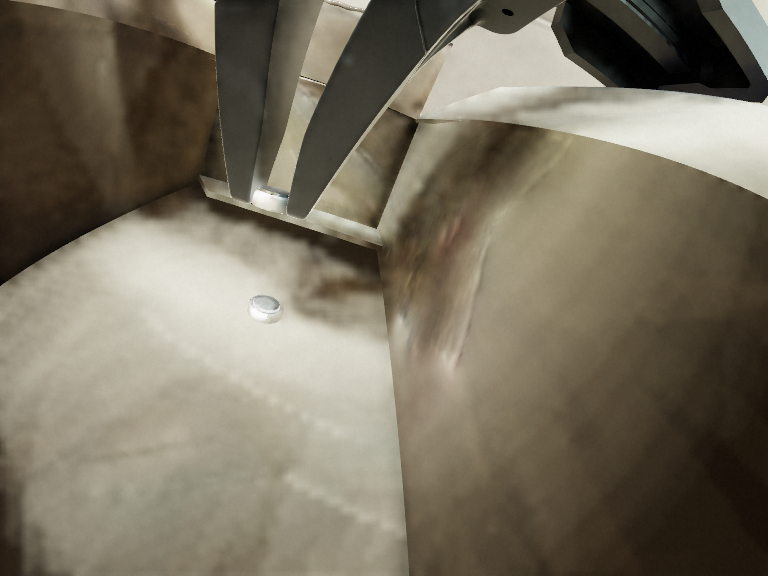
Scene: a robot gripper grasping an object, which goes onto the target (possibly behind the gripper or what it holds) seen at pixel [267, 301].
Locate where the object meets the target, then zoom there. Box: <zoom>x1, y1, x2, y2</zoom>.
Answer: <zoom>140, 160, 350, 370</zoom>
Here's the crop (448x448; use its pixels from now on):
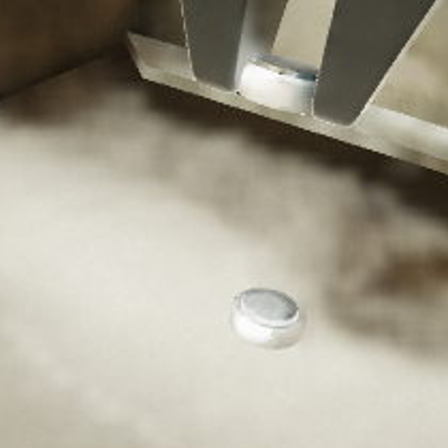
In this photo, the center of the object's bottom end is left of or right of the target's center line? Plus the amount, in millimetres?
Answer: Left, 4 mm
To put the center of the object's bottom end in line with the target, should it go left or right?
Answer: Right
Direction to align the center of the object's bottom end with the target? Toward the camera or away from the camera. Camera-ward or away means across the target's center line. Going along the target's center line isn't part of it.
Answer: Away
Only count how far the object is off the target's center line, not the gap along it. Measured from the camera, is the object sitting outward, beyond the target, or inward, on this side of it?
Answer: Inward
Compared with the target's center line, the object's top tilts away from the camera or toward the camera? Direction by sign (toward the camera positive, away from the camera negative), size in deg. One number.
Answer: -4.8
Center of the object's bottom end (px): [281, 100]
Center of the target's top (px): [271, 302]
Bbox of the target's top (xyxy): [234, 281, 307, 324]
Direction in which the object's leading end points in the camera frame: [-0.34, 0.88, 0.33]
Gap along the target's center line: 25 mm
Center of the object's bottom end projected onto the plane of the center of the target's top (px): [233, 320]
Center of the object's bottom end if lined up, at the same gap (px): [323, 96]
